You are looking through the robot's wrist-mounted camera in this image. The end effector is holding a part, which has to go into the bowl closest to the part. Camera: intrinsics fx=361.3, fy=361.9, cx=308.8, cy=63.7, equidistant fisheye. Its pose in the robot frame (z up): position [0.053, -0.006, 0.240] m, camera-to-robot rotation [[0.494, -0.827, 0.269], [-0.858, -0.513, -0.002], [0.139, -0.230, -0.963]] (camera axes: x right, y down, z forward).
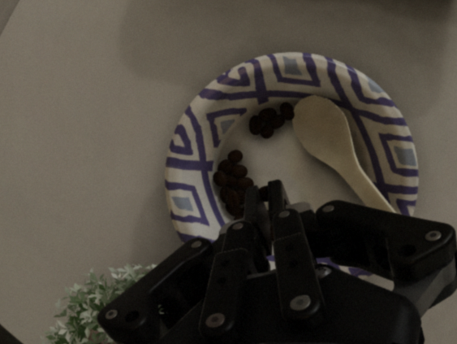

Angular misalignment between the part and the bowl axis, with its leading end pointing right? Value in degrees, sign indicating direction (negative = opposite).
-3
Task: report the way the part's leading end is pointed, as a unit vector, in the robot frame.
[0.22, 0.18, -0.96]
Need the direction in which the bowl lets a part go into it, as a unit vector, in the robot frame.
[0.00, 0.00, -1.00]
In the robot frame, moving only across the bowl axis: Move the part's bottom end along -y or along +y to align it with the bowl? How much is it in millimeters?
12 mm -y
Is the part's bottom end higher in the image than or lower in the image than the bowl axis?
Lower
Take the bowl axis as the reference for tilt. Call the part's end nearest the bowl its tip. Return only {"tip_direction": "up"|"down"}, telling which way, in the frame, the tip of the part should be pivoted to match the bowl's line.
{"tip_direction": "down"}
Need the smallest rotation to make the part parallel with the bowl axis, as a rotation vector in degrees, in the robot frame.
[-10, 13, 0]
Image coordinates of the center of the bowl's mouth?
[296, 182]
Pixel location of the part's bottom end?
[266, 192]
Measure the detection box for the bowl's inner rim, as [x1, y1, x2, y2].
[179, 68, 406, 290]
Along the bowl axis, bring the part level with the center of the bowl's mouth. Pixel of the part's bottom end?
[266, 190]
